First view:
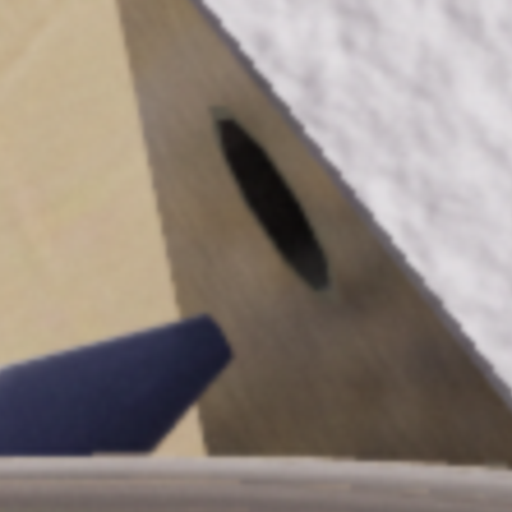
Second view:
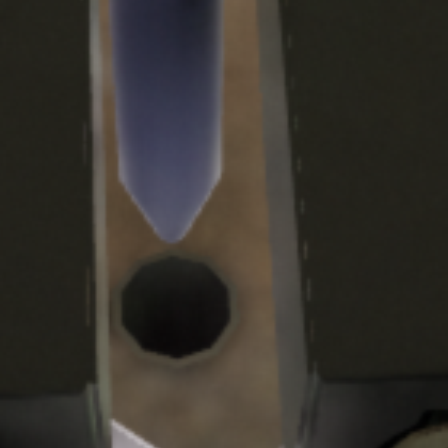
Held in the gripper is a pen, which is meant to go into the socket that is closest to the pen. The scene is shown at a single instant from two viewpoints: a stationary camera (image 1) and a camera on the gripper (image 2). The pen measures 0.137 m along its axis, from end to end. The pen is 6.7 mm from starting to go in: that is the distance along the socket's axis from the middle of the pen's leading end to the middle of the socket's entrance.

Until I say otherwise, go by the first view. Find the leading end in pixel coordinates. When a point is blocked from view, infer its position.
(218, 335)
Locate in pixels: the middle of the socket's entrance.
(274, 205)
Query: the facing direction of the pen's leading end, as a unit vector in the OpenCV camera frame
[0.84, -0.52, 0.15]
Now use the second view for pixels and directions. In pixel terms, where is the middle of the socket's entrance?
(175, 306)
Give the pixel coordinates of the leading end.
(171, 230)
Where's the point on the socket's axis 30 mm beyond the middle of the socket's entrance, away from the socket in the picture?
(172, 147)
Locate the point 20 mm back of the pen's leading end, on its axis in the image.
(168, 120)
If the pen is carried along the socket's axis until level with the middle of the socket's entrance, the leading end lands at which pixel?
(172, 262)
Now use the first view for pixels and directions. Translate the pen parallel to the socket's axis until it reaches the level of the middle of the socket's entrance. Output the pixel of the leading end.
(310, 279)
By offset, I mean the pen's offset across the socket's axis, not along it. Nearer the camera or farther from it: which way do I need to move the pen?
Nearer the camera.
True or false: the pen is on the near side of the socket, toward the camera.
False
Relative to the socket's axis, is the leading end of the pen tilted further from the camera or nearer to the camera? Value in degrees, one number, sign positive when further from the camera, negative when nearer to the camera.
0
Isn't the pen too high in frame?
No
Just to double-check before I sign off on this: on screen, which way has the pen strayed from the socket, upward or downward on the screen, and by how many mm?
Downward, 5 mm
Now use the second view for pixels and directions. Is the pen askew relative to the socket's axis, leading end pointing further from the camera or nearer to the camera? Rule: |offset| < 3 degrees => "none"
none
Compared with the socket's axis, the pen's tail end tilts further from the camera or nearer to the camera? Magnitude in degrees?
0 degrees
